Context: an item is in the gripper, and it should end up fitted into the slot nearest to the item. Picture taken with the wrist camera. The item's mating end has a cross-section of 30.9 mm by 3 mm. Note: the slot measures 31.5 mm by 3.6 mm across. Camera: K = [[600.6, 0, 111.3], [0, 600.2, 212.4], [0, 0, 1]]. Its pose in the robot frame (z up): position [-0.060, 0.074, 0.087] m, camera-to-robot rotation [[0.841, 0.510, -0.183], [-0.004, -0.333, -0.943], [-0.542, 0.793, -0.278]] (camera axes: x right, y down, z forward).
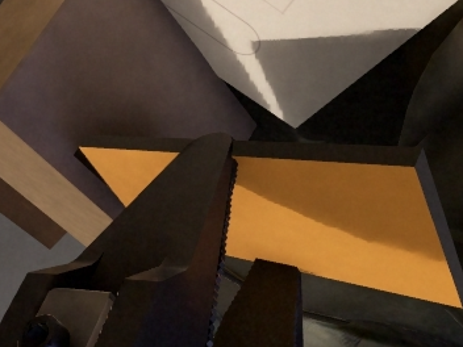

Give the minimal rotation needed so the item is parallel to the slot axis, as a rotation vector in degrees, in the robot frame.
[3, -3, 7]
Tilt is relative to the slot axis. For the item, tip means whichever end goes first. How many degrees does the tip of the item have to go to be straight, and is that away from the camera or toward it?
8°, away from the camera
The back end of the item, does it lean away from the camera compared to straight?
Yes
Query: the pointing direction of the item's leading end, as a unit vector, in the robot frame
[-0.78, -0.62, 0.07]
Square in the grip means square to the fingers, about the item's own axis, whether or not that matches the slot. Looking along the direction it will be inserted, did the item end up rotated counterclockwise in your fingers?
Yes
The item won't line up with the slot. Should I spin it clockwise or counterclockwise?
Spin it 4° counterclockwise.
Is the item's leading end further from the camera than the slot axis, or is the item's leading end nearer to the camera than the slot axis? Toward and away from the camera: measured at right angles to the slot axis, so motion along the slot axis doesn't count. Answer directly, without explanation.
Nearer
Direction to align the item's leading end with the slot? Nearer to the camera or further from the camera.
Further
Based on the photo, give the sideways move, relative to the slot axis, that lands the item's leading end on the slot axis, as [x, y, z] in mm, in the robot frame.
[3.2, -3.2, -2.3]
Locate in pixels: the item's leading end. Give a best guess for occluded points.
(118, 190)
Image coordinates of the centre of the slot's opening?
(126, 193)
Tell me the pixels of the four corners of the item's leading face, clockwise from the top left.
(81, 134), (156, 227), (150, 238), (73, 146)
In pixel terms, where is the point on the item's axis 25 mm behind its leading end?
(218, 205)
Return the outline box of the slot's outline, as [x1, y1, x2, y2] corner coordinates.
[73, 141, 171, 239]
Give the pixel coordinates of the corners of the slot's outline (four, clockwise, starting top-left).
(82, 141), (171, 226), (164, 239), (73, 155)
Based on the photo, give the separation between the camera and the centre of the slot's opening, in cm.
12.9 cm
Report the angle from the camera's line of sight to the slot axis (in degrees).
38
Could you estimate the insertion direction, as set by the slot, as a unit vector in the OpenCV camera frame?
[-0.59, -0.12, 0.80]
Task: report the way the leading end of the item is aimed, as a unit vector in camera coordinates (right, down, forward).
[-0.69, -0.13, 0.71]
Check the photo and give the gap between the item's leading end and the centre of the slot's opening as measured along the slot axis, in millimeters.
3.8
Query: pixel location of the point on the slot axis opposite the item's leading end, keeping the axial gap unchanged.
(137, 195)
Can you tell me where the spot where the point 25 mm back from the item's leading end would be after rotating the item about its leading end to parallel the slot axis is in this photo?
(205, 203)
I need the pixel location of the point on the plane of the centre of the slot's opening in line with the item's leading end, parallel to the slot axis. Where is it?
(107, 188)
